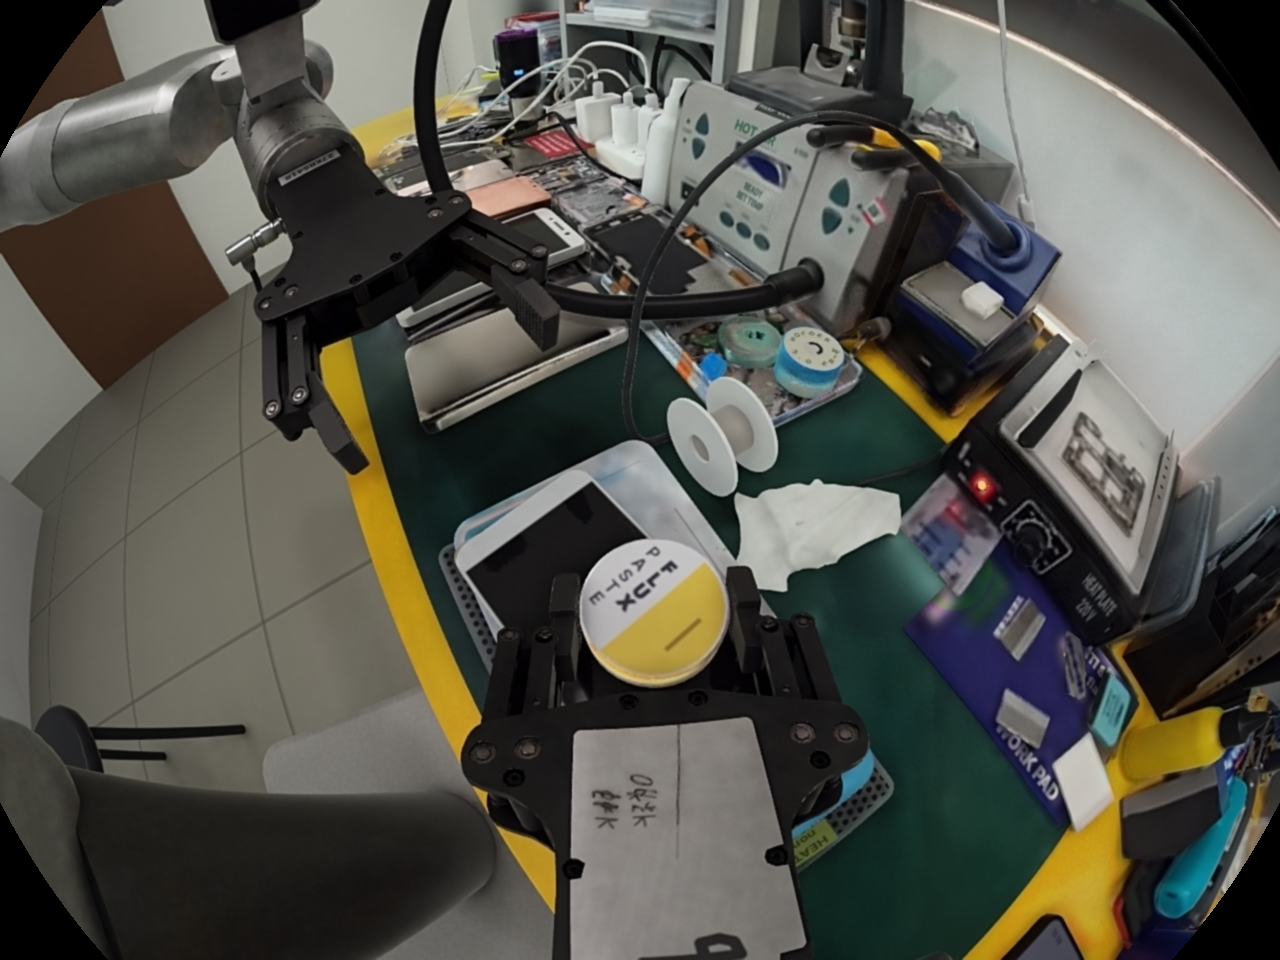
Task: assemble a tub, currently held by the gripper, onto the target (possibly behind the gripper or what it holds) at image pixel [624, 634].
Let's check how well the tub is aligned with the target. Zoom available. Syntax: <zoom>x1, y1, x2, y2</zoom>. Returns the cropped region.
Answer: <zoom>330, 200, 1090, 960</zoom>
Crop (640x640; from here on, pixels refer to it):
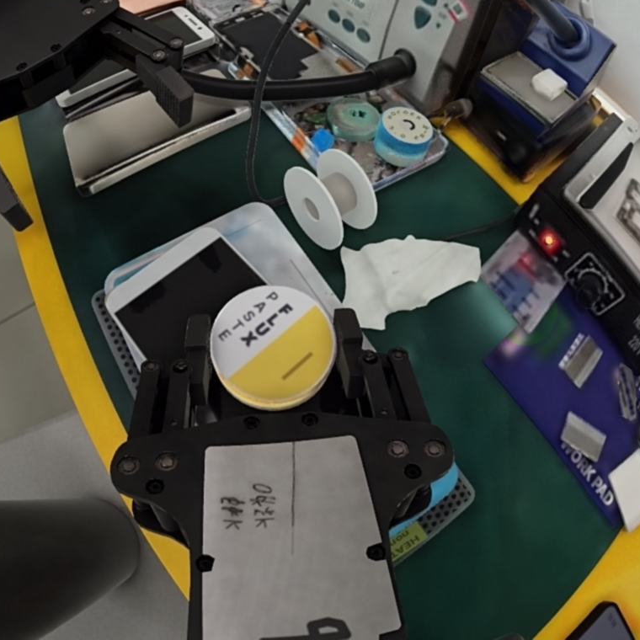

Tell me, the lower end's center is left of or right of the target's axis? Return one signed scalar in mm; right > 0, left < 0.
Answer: +10.3

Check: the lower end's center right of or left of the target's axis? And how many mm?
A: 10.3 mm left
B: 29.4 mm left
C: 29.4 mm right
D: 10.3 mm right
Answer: D

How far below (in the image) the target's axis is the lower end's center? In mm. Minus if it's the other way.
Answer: -4.5

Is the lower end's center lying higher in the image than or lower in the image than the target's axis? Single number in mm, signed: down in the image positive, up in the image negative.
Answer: -4.5
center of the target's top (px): (248, 366)
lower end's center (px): (272, 353)
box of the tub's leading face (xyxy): [214, 301, 331, 410]
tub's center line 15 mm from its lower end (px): (273, 341)
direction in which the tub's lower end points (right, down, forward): [0.01, 0.56, 0.83]

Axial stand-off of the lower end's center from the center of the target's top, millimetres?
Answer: Hard to tell from nearly end-on: roughly 0 to 15 mm. A side view would help.
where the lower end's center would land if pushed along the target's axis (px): (272, 356)
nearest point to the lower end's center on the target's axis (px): (247, 364)
